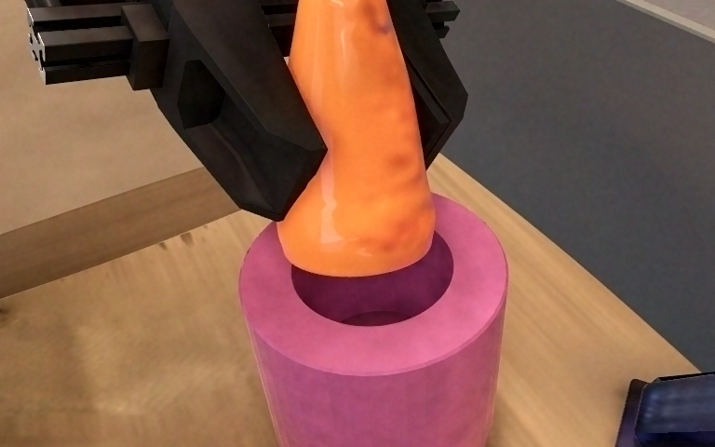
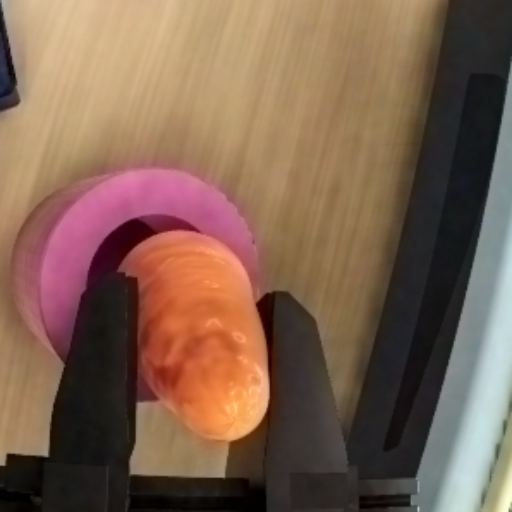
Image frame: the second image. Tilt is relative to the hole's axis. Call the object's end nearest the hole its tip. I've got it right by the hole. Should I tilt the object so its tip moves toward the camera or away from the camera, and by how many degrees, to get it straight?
Tip toward the camera, 8°

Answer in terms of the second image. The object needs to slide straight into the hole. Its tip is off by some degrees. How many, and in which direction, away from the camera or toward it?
8 degrees, away from the camera.

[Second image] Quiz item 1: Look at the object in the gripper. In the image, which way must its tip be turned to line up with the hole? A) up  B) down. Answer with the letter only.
B

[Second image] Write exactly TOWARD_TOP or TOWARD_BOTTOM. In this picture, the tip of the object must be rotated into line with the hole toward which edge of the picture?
TOWARD_BOTTOM

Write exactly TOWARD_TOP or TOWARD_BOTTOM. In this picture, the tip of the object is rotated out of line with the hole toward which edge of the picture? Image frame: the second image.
TOWARD_TOP

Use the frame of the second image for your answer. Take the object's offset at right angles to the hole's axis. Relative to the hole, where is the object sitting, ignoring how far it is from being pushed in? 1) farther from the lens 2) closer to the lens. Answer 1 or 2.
1

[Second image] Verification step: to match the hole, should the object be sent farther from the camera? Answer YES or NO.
NO
